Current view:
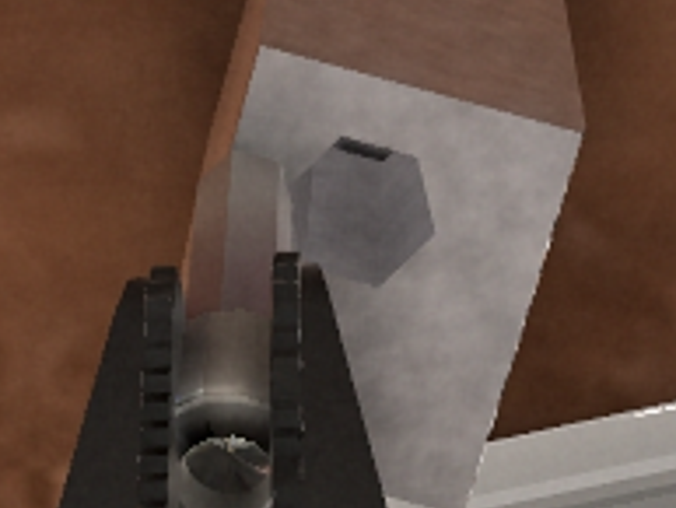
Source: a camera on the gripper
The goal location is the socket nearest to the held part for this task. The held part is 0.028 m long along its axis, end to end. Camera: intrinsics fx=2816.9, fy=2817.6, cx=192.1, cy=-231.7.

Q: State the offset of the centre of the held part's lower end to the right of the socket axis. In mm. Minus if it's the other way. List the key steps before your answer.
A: Leading end at (245, 193), socket at (360, 212)
Gap along the axis ≈ 1.7 mm
Pushed straight in, it lands at (247, 180)
Its miss has a component of 115.6 px left
Scale that way ≈ 20.9 px/mm
Offset = 115.6 / 20.9 = 5.5 mm
=> -5.5
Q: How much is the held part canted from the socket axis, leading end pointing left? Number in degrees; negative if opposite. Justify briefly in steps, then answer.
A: Leading end at (245, 193)
20 mm back along its center line: (233, 384)
If it were straight, that would be at (216, 376)
The difference has a component of 18.1 px right
At about 24.73 px/mm, that's 18.1 / 24.73 = 0.7 mm
Its back end leans asin(0.7 / 20) = 2° that way, so its leading end points left
=> 2
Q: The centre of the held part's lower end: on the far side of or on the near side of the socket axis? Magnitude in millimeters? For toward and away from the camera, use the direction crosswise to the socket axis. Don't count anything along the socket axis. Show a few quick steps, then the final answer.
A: Leading end at (245, 193), socket at (360, 212)
Gap along the axis ≈ 1.7 mm
Pushed straight in, it lands at (247, 180)
Its miss has a component of 19.4 px to the near side
Scale that way ≈ 19.6 px/mm
Offset = 19.4 / 19.6 = 1.0 mm
=> Near side, 1.0 mm
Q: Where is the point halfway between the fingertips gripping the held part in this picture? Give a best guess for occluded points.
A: (228, 221)
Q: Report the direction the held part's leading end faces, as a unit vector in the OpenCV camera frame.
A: [0.04, -0.24, 0.97]
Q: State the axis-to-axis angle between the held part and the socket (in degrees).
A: 2°
